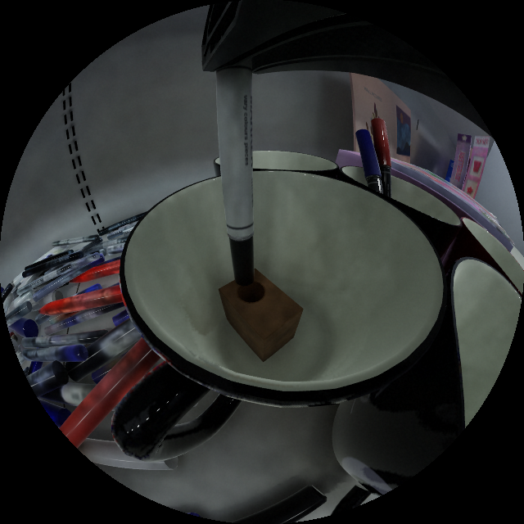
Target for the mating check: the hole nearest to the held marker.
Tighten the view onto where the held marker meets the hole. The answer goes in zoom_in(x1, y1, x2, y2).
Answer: zoom_in(180, 190, 310, 320)
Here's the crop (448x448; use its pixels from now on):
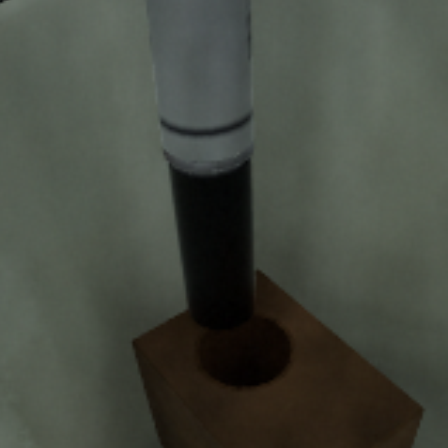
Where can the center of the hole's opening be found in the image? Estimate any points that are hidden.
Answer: [244, 349]
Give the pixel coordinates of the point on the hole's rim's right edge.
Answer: [291, 345]
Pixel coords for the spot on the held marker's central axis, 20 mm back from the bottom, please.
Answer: [212, 198]
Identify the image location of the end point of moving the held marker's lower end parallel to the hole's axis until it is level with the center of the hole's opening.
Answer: [223, 318]
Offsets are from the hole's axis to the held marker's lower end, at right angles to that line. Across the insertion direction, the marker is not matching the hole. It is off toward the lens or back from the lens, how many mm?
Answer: Back from the lens, 6.2 mm.
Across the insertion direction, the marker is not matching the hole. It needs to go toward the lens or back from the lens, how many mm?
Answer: Toward the lens, 6.2 mm.
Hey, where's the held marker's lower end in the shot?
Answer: [222, 306]
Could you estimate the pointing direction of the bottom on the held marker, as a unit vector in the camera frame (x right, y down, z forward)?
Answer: [0.00, 0.75, 0.67]
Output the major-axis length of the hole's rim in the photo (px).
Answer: 93
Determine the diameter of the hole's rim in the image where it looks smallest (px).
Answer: 72
